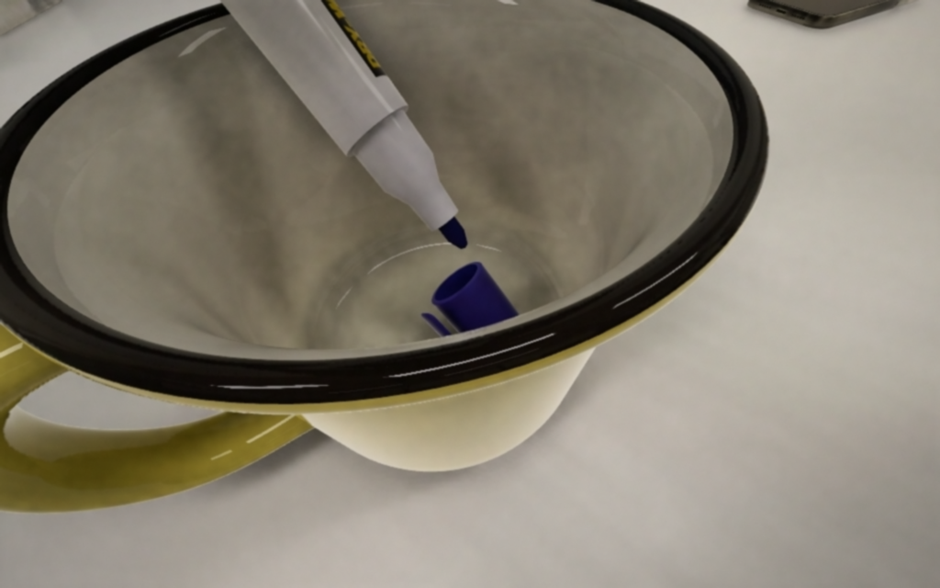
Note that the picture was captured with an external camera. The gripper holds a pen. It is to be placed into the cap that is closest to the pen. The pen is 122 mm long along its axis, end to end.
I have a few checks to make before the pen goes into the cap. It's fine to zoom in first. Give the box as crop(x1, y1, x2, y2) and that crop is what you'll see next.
crop(380, 80, 610, 310)
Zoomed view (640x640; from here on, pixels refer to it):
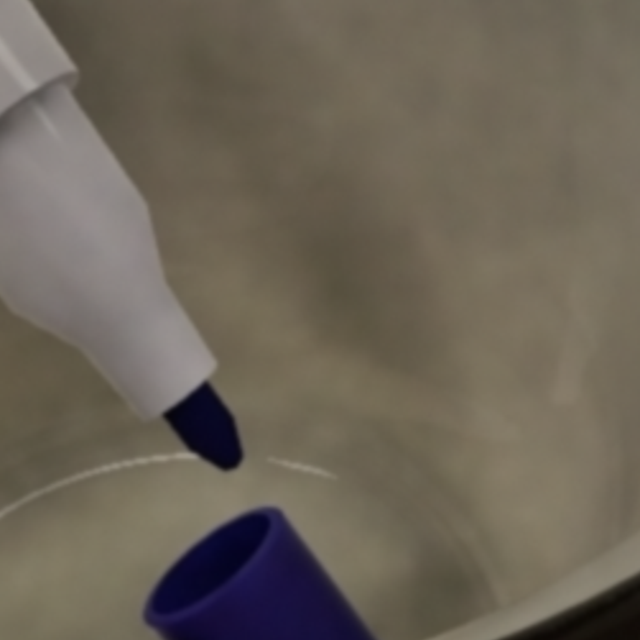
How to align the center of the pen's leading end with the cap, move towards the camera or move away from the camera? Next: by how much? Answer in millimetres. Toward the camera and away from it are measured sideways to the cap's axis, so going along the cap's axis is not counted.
away, 5.8 mm
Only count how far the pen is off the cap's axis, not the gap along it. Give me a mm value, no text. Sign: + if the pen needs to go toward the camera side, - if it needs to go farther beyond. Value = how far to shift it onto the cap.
-5.8
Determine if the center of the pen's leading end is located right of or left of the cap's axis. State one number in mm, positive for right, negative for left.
6.8
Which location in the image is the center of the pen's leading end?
[237, 468]
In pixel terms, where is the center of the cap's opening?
[210, 562]
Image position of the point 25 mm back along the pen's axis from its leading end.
[28, 190]
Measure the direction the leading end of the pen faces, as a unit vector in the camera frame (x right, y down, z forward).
[0.58, 0.73, 0.36]
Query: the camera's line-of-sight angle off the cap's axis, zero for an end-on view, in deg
72°
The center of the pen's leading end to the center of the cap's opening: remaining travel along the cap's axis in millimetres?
6.7 mm
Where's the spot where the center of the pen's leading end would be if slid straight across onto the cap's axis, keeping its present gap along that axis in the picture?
[163, 505]
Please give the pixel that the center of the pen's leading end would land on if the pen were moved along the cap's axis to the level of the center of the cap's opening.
[285, 530]
